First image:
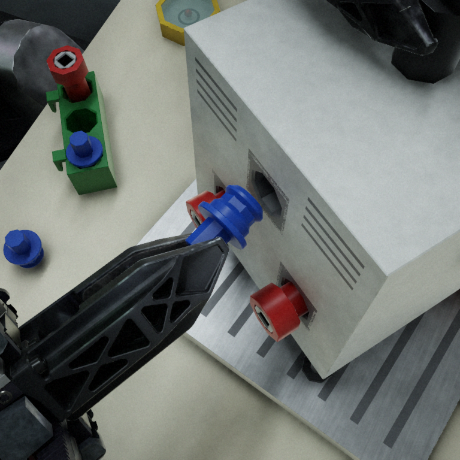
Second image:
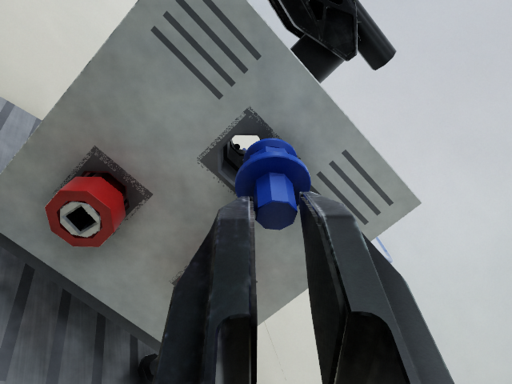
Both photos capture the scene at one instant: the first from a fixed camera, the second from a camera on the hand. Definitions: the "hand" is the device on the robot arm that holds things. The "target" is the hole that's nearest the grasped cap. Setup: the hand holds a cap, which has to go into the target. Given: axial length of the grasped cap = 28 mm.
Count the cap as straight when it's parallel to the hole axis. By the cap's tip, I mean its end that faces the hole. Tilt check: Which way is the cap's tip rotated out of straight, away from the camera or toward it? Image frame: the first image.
The tip is rotated 4° toward the camera.
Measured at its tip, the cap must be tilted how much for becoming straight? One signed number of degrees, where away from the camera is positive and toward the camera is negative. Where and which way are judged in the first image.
+4°
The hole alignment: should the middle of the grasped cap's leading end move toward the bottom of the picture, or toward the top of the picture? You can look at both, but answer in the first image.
down
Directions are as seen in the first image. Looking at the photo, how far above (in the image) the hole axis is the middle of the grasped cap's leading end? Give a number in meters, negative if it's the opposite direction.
0.0016
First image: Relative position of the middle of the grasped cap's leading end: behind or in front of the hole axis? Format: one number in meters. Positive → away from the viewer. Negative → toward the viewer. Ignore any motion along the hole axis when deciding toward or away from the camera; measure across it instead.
-0.0092
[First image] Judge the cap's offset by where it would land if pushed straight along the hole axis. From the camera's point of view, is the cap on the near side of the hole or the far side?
The near side.
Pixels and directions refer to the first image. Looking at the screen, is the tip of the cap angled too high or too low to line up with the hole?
Too high
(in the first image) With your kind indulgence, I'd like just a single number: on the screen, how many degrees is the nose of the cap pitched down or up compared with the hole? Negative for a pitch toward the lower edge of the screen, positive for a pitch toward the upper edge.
+16°
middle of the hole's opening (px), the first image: [266, 193]
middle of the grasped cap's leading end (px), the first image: [248, 198]
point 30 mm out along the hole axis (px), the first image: [200, 229]
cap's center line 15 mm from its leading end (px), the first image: [220, 227]
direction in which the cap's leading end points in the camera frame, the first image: [0.69, -0.70, 0.17]
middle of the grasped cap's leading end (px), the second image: [269, 157]
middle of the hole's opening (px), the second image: [245, 160]
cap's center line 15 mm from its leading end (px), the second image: [272, 186]
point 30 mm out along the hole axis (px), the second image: [244, 193]
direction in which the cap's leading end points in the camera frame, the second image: [-0.04, -0.65, 0.76]
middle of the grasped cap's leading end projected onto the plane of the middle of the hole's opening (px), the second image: [268, 149]
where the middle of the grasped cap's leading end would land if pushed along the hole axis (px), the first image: [271, 186]
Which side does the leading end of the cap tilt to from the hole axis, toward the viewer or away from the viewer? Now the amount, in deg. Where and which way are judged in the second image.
17 degrees toward
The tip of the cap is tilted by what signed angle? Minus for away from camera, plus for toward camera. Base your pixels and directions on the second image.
+17°
